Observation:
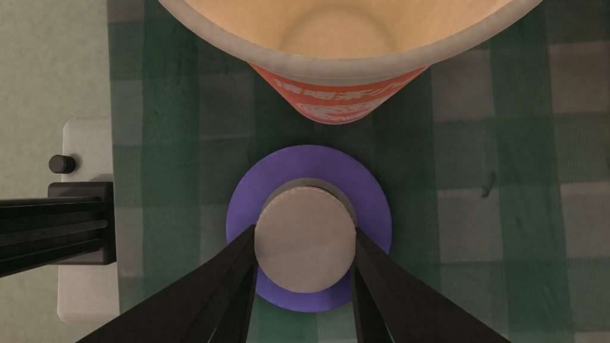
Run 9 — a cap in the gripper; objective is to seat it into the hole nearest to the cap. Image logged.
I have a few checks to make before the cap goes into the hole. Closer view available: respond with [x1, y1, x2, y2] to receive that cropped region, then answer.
[240, 150, 390, 300]
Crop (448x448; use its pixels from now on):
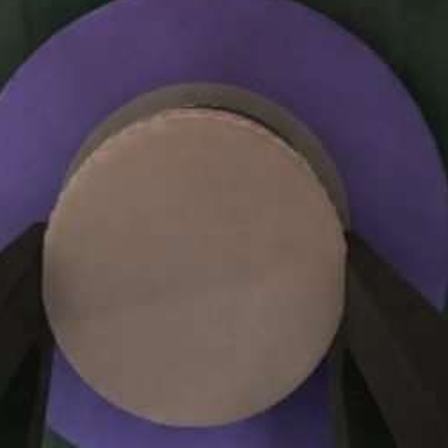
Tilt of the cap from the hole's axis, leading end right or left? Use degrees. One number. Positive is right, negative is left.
-4
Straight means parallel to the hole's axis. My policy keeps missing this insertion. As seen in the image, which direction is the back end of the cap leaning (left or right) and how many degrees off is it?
Right, 4 degrees
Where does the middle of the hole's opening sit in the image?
(201, 230)
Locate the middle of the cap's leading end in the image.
(194, 247)
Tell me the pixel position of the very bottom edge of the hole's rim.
(201, 358)
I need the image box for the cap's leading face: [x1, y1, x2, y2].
[56, 108, 333, 386]
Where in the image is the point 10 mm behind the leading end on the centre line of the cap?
(194, 262)
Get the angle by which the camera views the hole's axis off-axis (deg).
8
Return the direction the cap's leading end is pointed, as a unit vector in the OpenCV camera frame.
[0.00, 0.02, 1.00]
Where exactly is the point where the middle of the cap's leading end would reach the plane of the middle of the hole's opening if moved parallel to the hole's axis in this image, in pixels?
(200, 232)
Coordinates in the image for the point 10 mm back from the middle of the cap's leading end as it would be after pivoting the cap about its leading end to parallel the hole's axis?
(189, 259)
